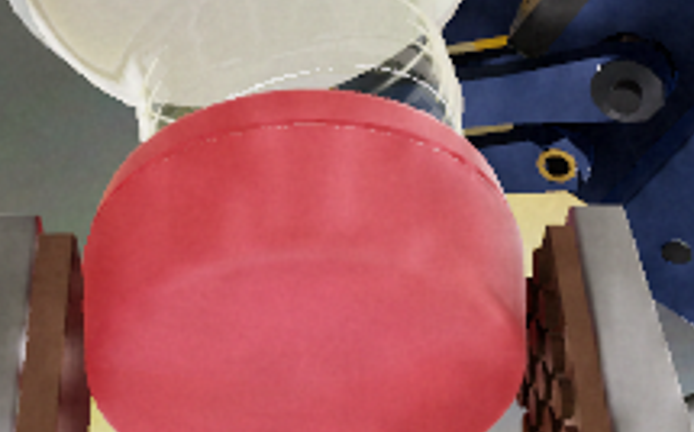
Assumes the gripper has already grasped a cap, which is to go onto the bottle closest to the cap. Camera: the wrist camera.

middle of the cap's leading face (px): [302, 219]
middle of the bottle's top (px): [312, 166]
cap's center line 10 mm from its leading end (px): [305, 309]
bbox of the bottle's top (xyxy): [159, 63, 461, 255]
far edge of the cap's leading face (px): [327, 334]
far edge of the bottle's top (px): [331, 247]
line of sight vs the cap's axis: 51°
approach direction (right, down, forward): [-0.20, -0.71, 0.68]
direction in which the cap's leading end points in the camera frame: [-0.04, -0.66, 0.75]
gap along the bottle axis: 5.6 mm
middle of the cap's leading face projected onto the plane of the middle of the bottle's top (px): [290, 171]

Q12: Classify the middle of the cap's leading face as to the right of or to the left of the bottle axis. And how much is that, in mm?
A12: 2.1 mm left

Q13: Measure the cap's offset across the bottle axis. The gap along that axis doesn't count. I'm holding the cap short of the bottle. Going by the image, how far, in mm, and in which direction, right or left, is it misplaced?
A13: 2.1 mm, left

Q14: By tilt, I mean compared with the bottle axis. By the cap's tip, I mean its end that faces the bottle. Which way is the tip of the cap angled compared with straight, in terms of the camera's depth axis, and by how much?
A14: Away from the camera, 6°

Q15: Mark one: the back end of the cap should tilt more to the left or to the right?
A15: right
